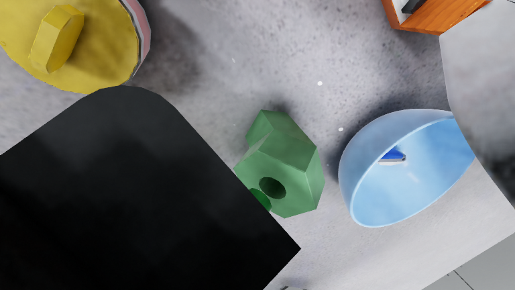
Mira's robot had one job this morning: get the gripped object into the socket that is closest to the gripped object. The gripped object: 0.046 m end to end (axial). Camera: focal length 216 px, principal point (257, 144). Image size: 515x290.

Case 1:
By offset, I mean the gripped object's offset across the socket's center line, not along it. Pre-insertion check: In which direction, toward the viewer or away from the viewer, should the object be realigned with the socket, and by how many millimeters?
Away from the viewer, 11.2 mm
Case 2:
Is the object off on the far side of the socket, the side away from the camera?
No
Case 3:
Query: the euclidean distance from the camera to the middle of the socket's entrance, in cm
14.4 cm
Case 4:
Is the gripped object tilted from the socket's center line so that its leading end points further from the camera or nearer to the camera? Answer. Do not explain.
Nearer
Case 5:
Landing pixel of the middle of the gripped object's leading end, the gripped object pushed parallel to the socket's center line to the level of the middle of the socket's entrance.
(273, 176)
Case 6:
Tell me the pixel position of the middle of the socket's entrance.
(272, 188)
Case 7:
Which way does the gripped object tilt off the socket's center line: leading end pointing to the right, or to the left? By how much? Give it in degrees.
9 deg right
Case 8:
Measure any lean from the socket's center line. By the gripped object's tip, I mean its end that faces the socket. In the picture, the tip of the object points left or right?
right
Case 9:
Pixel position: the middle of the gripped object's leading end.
(260, 198)
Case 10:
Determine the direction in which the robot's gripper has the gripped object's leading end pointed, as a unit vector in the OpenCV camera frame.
[0.60, -0.53, 0.60]
